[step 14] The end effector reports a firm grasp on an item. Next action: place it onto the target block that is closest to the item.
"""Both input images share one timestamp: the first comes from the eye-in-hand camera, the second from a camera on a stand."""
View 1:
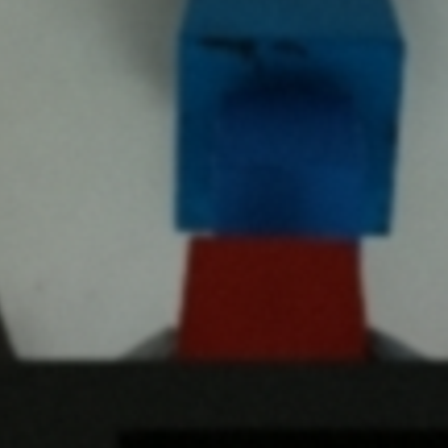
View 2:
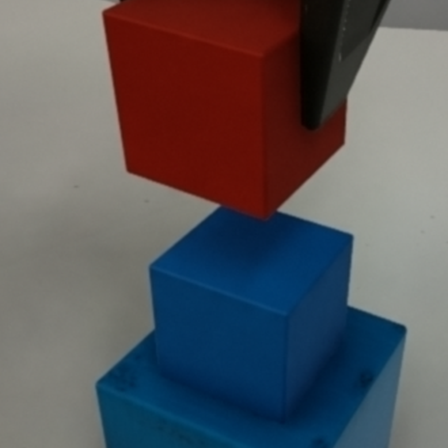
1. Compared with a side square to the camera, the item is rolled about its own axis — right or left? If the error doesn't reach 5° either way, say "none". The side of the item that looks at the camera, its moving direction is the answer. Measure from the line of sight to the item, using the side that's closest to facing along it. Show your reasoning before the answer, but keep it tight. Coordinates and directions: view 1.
Across its leading end, its midline runs from (187, 301) to (350, 306)
Square to the camera, that would run from (187, 305) to (350, 302)
So it's rolled about 3° right
=> none

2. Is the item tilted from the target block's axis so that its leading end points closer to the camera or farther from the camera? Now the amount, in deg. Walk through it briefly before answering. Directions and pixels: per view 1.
If it were straight, the item would be seen about 41° from end-on
It's seen about 45° from end-on
Its tail end leans 45 - 41 = 4° farther from the camera, so its leading end points closer to the camera
=> 4° closer

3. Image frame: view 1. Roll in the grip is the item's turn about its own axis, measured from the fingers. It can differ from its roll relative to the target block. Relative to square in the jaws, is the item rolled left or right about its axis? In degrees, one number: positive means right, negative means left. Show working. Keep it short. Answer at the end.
Across its leading end, its midline runs from (187, 301) to (350, 306)
Square in the fingers, that would run from (187, 303) to (350, 304)
So it's rolled about 2° right
=> +2

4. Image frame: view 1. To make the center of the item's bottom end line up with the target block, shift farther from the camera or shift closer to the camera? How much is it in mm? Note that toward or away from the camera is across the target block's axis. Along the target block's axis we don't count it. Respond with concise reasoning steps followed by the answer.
View 1: leading end at (269, 303), target block at (287, 235)
View 2: leading end at (240, 158), target block at (256, 247)
Let g be the gap along the axis, d the offset away from view 1's camera, and s the offset to the right in view 1
s ≈ -3.4 mm
In view 1 it looks 10.9 mm out along the axis: 0.6 g + 0.8 d + 0.01 s = 10.9
In view 2 it looks 16.2 mm out along the axis: 0.82 g - 0.5 d - 0.27 s = 16.2
Solving: g = 18.5 mm, d = -0.2 mm
=> 0.2 mm farther

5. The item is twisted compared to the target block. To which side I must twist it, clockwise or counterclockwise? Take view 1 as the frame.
Counterclockwise

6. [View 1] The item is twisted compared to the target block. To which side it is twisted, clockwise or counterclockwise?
Clockwise
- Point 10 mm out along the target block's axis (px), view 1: (288, 271)
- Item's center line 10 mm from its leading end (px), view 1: (269, 352)
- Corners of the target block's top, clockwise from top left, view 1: (211, 165), (367, 167), (360, 301), (210, 299)
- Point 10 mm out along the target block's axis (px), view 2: (256, 203)
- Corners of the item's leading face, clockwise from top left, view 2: (124, 173), (219, 106), (346, 145), (266, 222)
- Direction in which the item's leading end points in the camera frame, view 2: [-0.07, 0.78, 0.62]
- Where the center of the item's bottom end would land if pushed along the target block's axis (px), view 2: (241, 242)
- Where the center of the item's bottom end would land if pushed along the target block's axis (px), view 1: (270, 233)
